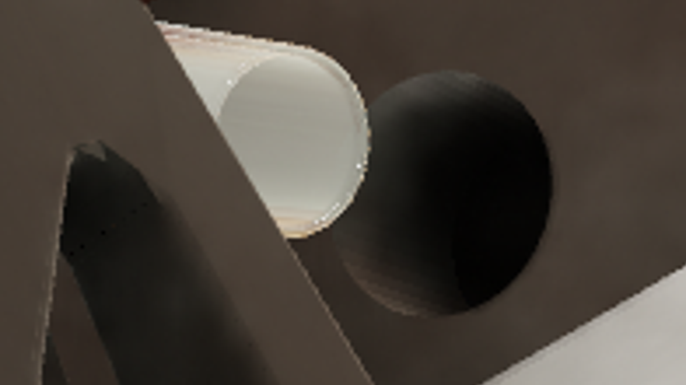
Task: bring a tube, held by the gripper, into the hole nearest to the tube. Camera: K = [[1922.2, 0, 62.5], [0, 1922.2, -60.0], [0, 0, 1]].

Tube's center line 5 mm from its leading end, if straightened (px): [242, 123]
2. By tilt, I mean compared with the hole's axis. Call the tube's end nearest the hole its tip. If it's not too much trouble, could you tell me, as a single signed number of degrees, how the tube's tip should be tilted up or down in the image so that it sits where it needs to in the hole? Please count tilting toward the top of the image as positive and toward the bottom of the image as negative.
-9°
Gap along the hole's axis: 15.4 mm
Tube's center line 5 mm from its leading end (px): [240, 136]
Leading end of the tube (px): [287, 141]
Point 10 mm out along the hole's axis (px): [359, 160]
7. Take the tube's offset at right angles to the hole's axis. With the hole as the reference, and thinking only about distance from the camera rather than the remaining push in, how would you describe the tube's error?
Further from the camera than the target
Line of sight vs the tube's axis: 34 deg
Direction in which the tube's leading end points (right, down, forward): [0.64, 0.14, 0.75]
